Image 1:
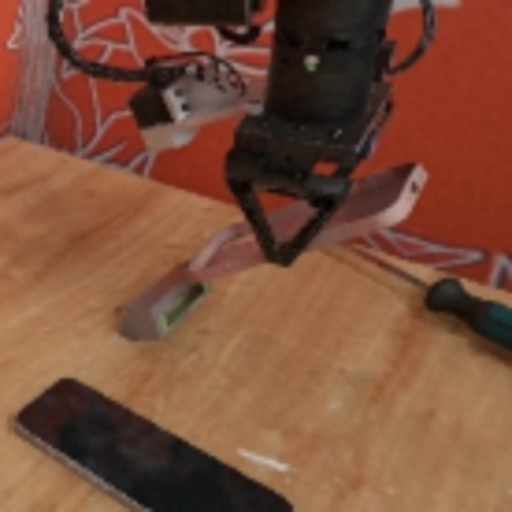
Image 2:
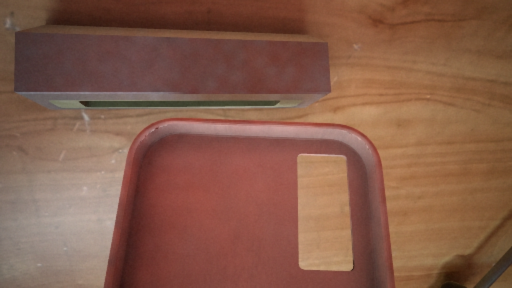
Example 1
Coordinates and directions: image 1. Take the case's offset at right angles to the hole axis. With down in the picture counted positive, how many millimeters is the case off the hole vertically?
-34.6 mm

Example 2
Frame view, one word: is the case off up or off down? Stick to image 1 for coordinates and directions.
up

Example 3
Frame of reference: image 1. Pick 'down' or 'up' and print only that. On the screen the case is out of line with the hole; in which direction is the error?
up

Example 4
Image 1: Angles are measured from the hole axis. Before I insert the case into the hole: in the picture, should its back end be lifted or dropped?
Dropped

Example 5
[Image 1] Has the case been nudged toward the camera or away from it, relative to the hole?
Away from it

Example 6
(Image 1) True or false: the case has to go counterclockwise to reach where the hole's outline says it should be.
False.

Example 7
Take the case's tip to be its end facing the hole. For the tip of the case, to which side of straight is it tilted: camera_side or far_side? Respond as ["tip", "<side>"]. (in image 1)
["tip", "far_side"]

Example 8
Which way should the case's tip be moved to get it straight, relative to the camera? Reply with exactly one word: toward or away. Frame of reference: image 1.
toward

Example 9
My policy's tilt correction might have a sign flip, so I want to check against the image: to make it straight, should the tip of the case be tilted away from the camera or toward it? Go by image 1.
The tip should be tilted toward the camera.
